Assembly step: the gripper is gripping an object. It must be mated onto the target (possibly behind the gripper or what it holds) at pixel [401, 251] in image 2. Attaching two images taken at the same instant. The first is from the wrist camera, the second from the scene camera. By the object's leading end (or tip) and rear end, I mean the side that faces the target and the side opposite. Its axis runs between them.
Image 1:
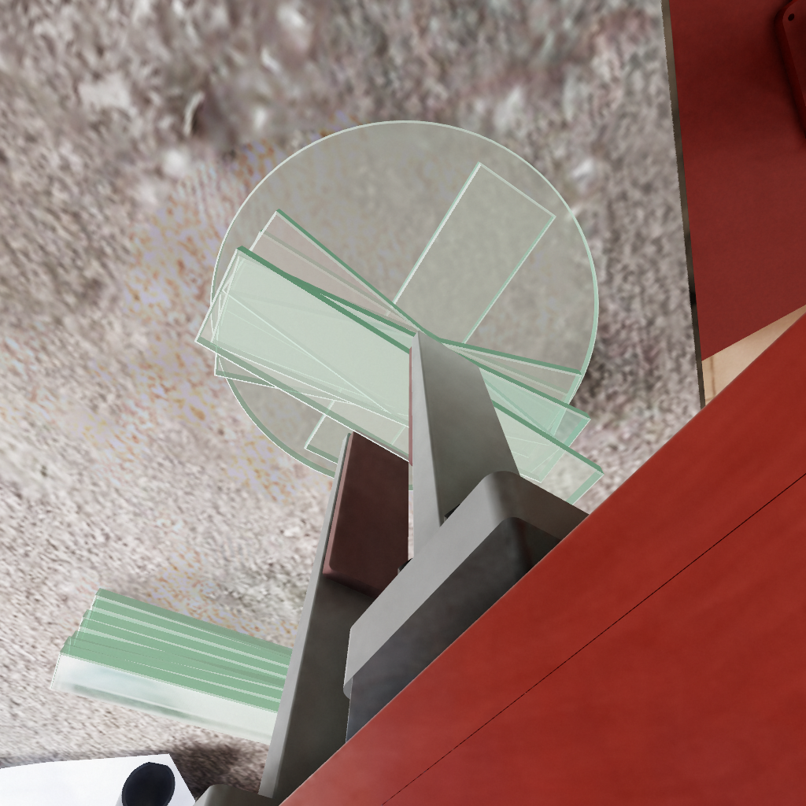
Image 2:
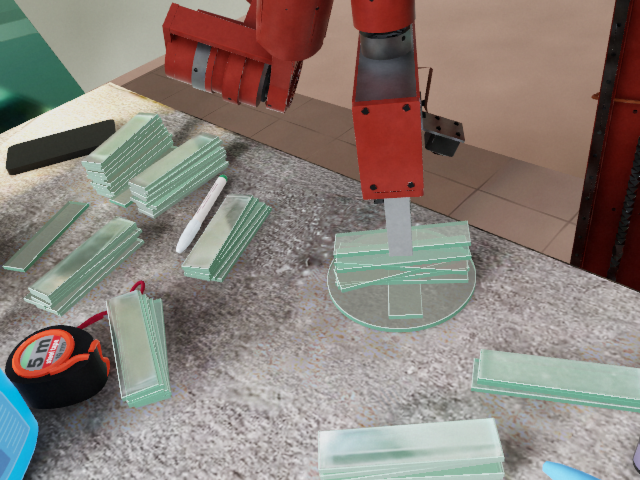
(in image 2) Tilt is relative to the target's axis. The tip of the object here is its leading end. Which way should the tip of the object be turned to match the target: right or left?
Left

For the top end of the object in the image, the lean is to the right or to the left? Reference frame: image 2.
left

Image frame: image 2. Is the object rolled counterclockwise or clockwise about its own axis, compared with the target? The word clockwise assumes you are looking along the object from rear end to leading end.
clockwise

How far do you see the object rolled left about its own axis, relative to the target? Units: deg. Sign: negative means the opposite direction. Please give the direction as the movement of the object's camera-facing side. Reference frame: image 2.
6
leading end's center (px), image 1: (408, 403)
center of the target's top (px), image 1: (408, 383)
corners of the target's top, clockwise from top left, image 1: (236, 254), (592, 419), (541, 484), (207, 345)
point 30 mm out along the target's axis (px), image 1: (409, 434)
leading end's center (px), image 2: (401, 241)
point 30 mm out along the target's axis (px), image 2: (400, 226)
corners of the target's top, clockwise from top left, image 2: (335, 248), (465, 234), (471, 255), (336, 270)
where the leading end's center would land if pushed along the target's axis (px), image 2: (401, 252)
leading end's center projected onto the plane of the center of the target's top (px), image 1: (407, 384)
